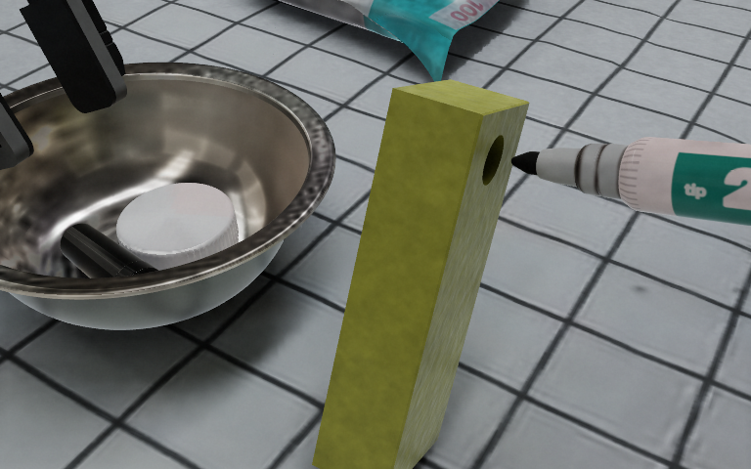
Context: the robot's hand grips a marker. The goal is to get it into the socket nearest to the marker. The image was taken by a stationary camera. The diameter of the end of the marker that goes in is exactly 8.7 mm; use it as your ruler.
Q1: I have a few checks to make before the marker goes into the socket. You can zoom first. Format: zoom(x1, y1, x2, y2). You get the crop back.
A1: zoom(410, 20, 630, 240)
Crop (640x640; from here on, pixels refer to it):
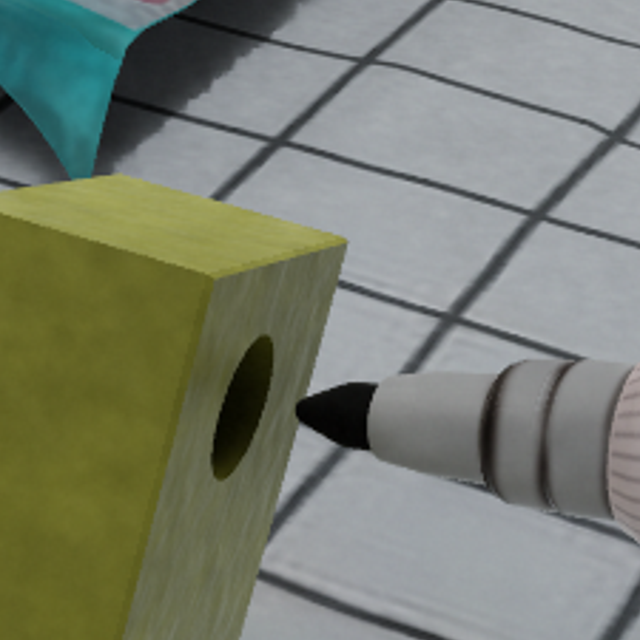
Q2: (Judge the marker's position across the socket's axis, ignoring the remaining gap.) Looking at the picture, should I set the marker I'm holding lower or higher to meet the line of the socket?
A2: lower
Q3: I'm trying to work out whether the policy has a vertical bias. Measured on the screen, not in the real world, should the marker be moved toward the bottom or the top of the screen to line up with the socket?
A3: Bottom
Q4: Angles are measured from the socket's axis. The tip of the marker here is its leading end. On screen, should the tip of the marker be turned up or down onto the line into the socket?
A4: up
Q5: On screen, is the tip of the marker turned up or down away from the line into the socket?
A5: down
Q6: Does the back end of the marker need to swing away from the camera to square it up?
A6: Yes
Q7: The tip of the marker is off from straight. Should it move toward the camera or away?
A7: toward
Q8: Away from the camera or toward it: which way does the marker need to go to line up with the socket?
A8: toward
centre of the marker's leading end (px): (298, 409)
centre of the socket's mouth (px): (243, 408)
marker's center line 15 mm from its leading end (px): (468, 426)
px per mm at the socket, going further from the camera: 3.3
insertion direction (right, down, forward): [-0.87, -0.32, 0.36]
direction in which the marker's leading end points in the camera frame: [-0.79, -0.14, 0.60]
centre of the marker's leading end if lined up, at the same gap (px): (287, 422)
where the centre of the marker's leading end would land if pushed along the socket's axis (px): (254, 395)
